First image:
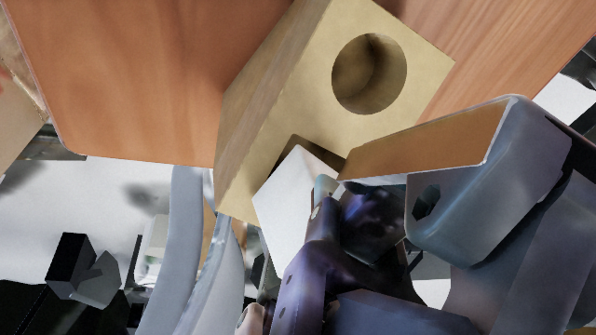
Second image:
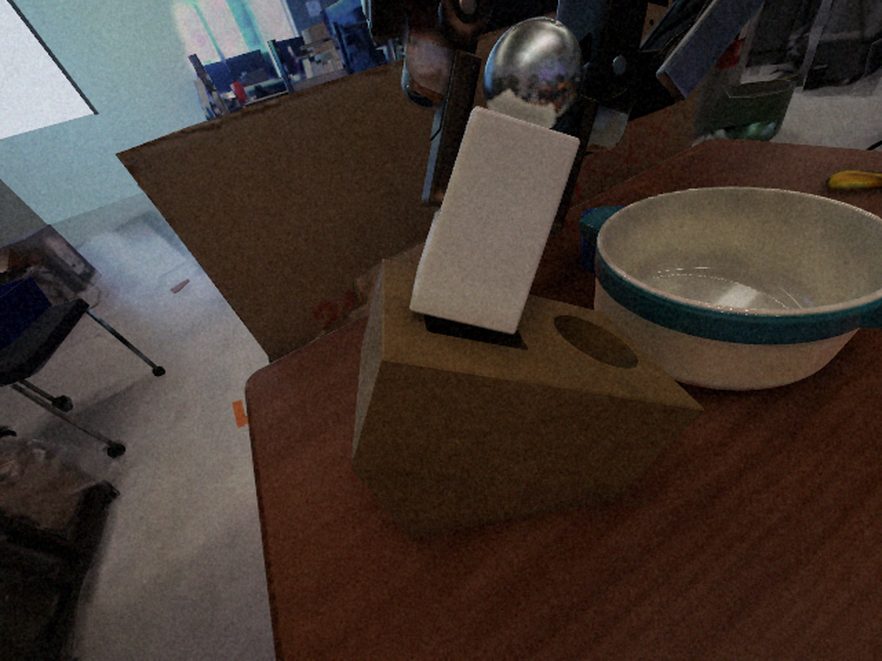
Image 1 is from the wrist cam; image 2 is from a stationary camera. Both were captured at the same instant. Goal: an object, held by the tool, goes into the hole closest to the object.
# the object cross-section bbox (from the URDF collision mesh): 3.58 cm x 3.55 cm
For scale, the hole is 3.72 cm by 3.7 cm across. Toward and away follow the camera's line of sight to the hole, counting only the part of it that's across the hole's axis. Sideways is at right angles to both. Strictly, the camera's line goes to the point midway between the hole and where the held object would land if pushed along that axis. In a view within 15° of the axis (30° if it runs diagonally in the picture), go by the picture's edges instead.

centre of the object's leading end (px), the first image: (301, 190)
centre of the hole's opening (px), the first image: (306, 180)
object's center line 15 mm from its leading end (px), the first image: (307, 206)
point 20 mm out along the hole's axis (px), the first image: (317, 199)
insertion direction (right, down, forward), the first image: [-0.23, -0.39, 0.89]
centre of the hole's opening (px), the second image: (469, 312)
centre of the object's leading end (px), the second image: (460, 301)
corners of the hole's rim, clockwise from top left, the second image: (417, 279), (499, 298), (529, 351), (427, 331)
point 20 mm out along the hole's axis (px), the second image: (489, 263)
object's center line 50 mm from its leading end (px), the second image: (508, 151)
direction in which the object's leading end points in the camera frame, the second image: [-0.26, 0.84, 0.48]
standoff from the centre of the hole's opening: 3 mm
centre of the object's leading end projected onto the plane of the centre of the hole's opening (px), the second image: (457, 308)
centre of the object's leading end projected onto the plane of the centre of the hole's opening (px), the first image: (300, 187)
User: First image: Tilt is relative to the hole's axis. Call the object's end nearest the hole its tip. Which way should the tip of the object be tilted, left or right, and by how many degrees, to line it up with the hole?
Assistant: Left, 3 degrees
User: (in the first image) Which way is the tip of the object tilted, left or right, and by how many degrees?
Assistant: Right, 3 degrees
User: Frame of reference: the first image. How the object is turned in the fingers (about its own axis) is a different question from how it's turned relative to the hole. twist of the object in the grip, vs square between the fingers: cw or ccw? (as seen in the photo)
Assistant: cw
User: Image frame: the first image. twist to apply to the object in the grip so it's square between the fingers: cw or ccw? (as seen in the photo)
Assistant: ccw
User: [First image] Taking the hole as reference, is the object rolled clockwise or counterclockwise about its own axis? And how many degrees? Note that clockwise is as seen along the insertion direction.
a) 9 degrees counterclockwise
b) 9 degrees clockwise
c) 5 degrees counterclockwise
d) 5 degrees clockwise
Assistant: b
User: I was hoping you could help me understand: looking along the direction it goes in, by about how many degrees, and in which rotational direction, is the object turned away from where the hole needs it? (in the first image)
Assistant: 9° clockwise
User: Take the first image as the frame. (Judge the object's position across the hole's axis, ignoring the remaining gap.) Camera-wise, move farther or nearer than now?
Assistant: Nearer
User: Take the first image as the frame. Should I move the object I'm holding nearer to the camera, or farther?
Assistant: I should move it nearer.
